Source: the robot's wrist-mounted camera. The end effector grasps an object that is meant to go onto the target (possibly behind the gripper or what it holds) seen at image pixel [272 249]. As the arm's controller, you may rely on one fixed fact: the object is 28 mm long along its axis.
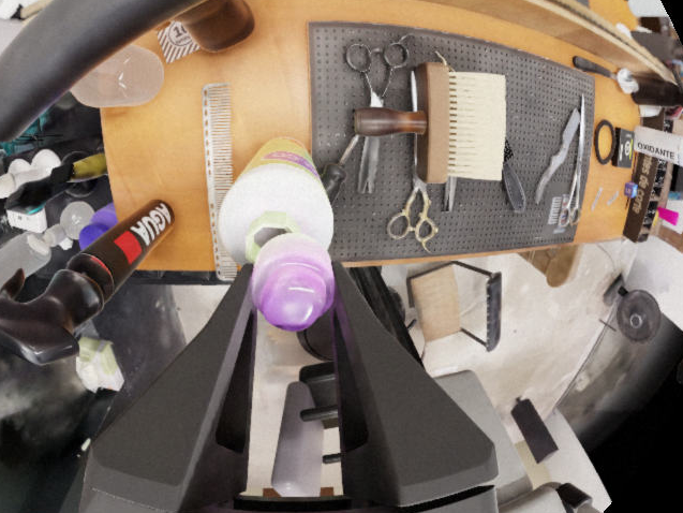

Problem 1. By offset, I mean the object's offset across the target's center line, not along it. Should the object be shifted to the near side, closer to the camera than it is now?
Yes

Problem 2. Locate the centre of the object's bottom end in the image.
(293, 266)

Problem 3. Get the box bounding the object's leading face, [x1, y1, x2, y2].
[255, 231, 330, 297]

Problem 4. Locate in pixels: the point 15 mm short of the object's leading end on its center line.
(292, 289)

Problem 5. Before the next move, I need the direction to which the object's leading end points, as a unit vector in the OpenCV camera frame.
[0.06, -0.33, 0.94]

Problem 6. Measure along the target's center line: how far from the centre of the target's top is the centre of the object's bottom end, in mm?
7.2 mm

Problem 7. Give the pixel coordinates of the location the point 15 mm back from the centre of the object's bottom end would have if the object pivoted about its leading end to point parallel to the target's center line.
(293, 289)

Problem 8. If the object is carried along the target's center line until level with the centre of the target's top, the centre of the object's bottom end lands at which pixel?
(293, 257)
